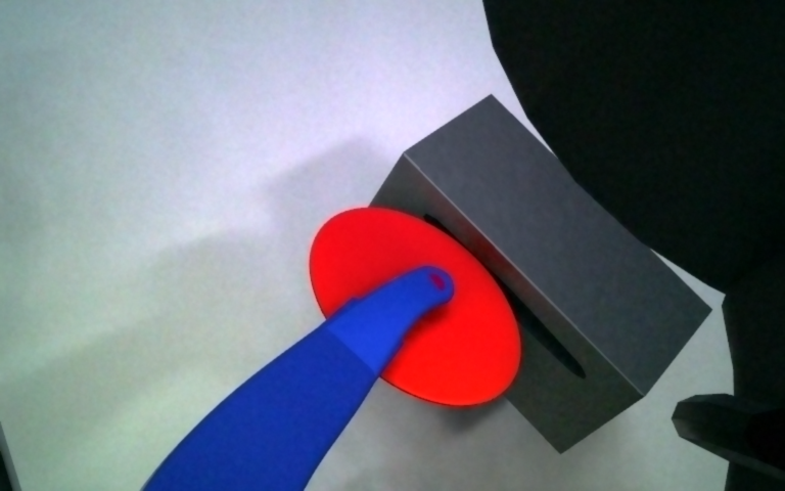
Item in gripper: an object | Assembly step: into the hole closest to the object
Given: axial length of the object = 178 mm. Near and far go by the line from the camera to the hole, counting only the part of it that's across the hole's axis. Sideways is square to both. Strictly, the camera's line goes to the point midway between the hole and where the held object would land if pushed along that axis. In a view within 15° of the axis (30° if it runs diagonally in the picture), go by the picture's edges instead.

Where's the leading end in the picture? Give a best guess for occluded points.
(457, 243)
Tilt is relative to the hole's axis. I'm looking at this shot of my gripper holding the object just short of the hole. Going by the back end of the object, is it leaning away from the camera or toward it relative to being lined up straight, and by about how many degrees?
Toward the camera, 13°
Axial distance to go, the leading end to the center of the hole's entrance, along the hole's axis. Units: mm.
1 mm
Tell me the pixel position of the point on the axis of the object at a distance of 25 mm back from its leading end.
(426, 289)
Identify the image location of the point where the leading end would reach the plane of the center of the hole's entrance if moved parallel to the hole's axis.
(460, 241)
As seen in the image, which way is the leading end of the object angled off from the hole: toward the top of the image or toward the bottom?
top
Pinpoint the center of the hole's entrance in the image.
(503, 294)
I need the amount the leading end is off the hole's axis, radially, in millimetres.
19
